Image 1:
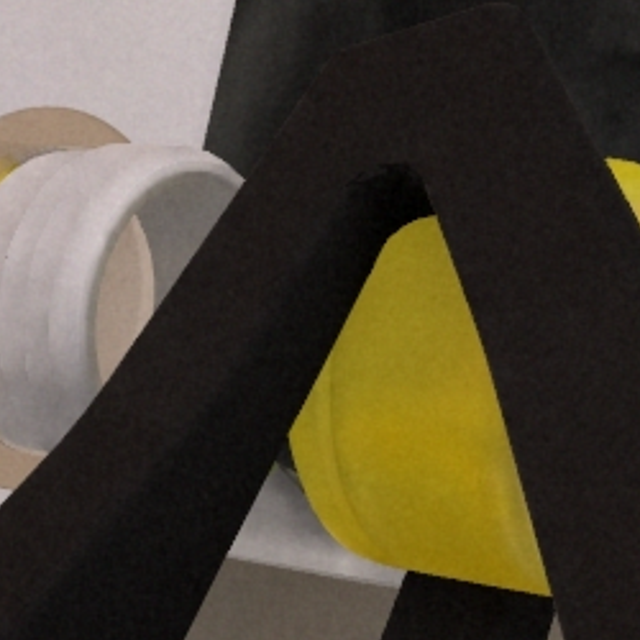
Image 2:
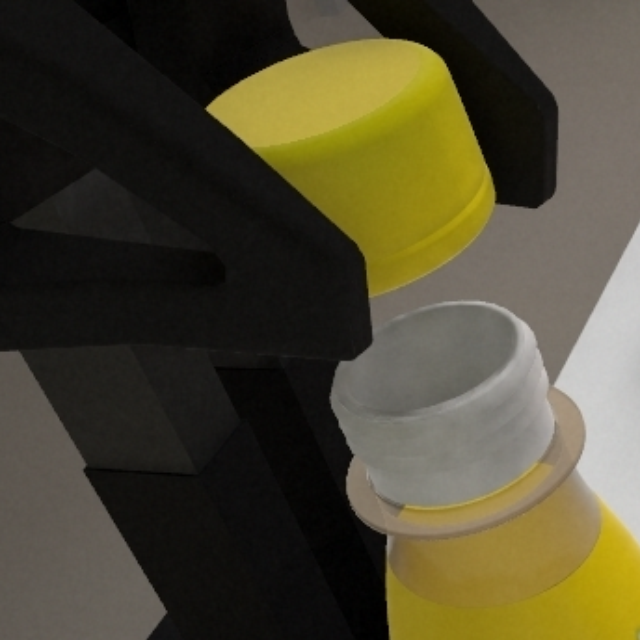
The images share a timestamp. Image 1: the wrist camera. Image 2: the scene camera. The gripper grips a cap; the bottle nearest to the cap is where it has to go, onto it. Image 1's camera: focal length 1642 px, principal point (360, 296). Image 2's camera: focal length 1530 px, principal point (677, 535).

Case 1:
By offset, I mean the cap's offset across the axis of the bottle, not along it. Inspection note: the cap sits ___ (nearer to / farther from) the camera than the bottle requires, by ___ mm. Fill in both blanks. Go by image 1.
Farther from, 2.5 mm
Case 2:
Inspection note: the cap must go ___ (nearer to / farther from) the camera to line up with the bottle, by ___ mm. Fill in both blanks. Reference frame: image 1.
Nearer to, 2.5 mm
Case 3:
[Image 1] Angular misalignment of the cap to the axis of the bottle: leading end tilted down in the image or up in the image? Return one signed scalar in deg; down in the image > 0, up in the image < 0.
-1
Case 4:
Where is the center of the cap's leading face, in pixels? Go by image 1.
(413, 350)
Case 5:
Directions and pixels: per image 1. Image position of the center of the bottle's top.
(192, 317)
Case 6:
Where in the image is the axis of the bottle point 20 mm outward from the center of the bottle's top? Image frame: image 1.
(403, 344)
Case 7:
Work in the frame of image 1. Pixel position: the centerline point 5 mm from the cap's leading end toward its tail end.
(470, 359)
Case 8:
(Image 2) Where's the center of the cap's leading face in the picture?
(368, 235)
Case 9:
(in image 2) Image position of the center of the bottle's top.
(428, 357)
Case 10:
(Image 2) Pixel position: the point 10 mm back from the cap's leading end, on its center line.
(337, 157)
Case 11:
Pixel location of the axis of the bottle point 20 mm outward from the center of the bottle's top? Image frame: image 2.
(375, 218)
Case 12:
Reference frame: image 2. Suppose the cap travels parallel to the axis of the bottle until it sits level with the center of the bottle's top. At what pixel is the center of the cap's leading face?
(420, 369)
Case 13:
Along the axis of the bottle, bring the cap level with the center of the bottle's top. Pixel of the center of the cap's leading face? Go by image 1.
(212, 324)
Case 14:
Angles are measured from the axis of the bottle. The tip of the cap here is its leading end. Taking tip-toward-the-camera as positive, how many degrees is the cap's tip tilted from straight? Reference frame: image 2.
2 degrees
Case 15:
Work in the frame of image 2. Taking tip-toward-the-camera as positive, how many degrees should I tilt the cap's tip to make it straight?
-2 degrees
